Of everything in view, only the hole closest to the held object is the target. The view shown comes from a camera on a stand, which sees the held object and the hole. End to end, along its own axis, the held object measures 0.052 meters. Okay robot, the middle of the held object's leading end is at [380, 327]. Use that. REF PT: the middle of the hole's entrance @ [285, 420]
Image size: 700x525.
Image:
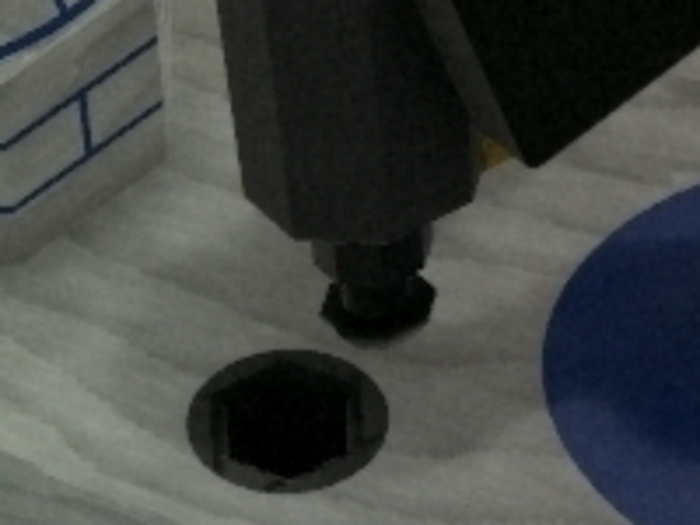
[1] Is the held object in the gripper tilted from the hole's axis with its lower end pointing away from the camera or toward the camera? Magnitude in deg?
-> 4° toward

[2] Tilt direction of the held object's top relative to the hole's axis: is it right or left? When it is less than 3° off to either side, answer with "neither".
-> Left

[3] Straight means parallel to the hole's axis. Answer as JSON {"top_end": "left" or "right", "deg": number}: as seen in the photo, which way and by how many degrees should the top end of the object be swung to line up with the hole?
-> {"top_end": "right", "deg": 4}

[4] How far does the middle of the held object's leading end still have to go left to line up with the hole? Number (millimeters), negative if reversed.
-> 6.3

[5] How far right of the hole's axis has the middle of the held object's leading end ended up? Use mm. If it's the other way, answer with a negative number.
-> 6.3

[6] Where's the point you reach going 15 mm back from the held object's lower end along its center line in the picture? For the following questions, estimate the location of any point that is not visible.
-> [364, 156]

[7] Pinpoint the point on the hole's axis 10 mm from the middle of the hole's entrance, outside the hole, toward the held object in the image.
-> [283, 325]

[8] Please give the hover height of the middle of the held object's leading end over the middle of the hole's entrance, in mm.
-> 8.9

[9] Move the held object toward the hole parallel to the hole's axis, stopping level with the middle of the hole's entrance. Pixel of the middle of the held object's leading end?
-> [378, 412]
